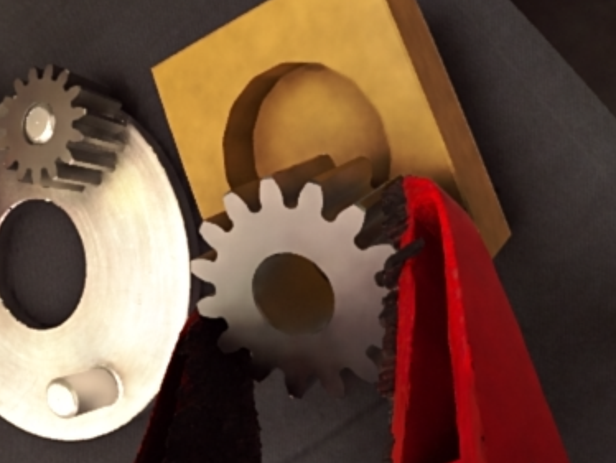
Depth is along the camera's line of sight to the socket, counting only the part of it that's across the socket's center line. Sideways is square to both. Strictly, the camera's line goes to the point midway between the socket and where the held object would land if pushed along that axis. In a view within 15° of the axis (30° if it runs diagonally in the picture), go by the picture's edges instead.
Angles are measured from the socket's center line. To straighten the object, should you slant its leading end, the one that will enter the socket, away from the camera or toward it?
toward
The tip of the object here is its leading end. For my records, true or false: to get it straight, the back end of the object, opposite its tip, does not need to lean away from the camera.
False
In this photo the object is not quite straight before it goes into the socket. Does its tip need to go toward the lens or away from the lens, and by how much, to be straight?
Toward the lens, 3.8°
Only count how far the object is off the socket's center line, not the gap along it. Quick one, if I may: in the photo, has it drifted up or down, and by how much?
Down, 23 mm
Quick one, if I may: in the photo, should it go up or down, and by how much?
Up, 23 mm
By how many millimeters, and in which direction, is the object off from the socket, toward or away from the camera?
6 mm toward the camera
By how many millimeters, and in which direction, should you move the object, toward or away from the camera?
6 mm away from the camera
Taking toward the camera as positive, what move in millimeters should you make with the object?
-6 mm
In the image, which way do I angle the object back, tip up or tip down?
Tip down
